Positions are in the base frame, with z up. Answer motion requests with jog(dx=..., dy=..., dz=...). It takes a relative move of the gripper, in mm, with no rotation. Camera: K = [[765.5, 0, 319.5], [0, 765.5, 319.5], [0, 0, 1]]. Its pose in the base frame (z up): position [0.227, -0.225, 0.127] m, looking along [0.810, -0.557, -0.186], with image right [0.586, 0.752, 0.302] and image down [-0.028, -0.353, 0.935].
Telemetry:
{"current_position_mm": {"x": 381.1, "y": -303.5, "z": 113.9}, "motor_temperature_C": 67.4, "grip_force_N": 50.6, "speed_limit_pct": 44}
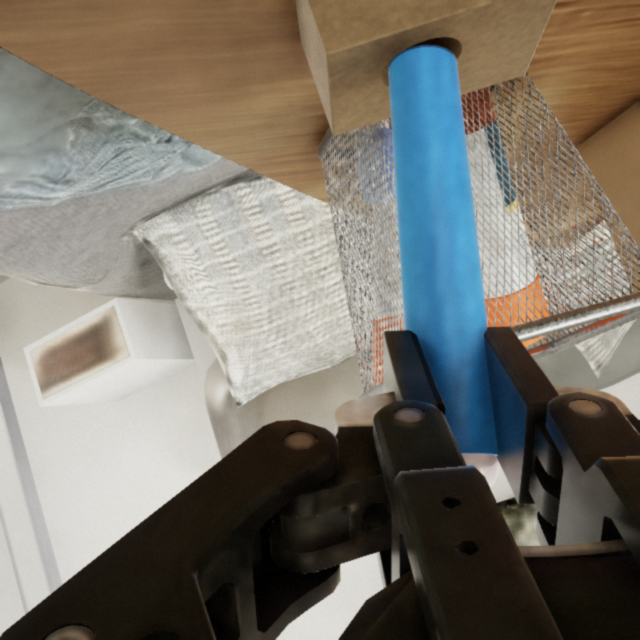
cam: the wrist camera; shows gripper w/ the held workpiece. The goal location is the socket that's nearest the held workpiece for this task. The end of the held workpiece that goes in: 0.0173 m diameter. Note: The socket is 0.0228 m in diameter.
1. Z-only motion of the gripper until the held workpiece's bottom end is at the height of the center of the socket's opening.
jog(dx=0.0, dy=0.0, dz=-7.4)
